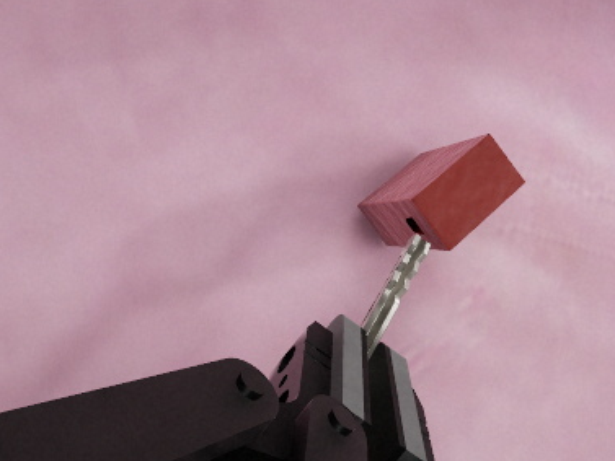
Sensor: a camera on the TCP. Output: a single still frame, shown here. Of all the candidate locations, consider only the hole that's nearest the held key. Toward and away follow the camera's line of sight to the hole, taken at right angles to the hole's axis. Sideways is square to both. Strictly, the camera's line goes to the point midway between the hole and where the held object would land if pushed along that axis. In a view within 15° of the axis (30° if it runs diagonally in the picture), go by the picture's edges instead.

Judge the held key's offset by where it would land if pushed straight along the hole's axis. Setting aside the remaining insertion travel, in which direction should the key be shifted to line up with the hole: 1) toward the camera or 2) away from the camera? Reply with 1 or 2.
2

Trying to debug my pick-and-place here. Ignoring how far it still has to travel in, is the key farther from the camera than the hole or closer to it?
Closer

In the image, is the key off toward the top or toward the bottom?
Bottom

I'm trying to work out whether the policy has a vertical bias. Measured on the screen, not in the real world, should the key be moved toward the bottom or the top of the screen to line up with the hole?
Top

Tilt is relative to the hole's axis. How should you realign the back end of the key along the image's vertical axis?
Tilt it up

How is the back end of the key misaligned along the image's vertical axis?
Tilted down

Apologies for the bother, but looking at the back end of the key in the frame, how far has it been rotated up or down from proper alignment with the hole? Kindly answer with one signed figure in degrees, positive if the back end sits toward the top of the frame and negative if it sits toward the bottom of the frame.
-18°
